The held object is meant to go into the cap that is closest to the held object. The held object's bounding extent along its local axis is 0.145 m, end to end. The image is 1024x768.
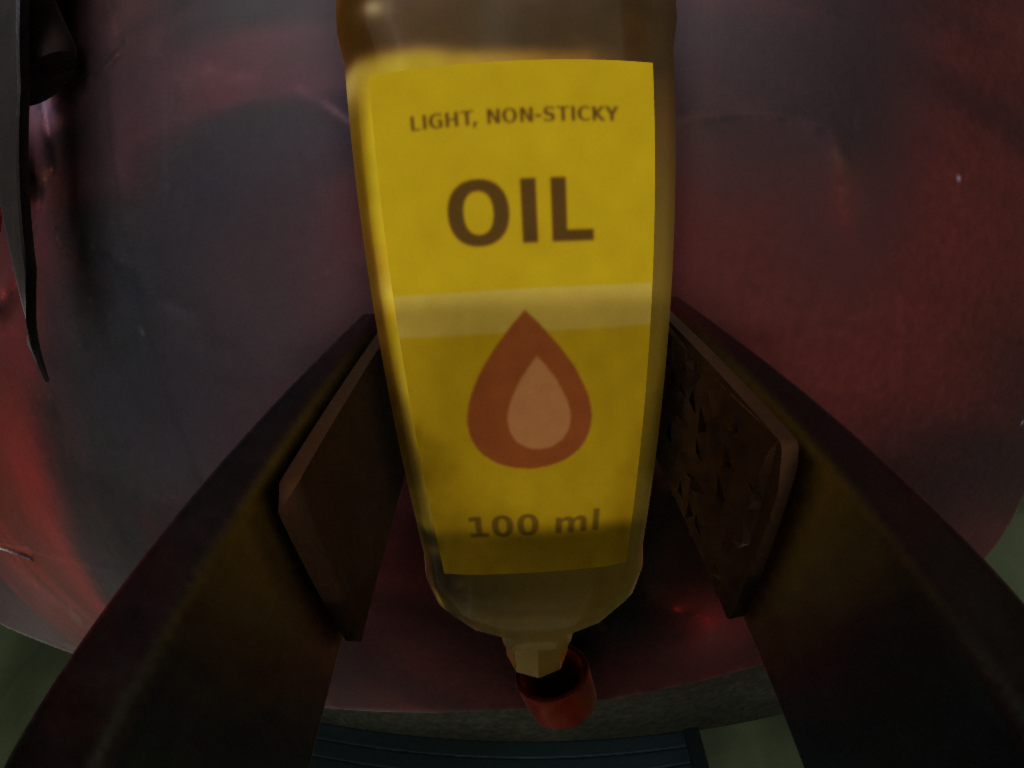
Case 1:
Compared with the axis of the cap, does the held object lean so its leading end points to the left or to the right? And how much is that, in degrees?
Left, 9.6°
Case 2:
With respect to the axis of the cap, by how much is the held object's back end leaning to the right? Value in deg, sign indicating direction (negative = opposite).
9.6
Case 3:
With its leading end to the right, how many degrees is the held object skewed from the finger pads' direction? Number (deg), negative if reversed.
-0.1
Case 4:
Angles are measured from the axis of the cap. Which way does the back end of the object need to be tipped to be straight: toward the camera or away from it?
The back end needs to be tipped away from the camera.
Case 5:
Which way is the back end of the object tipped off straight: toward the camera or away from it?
The back end is tipped toward the camera.
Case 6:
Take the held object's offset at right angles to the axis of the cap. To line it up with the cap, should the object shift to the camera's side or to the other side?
the camera's side
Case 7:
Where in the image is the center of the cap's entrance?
[550, 671]
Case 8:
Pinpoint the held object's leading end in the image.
[537, 652]
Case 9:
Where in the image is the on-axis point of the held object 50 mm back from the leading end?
[531, 518]
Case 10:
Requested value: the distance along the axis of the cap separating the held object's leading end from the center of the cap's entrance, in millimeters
7.6 mm
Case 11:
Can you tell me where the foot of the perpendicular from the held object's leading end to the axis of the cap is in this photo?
[545, 656]
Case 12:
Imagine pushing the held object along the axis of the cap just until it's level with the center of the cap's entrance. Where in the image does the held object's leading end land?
[542, 667]
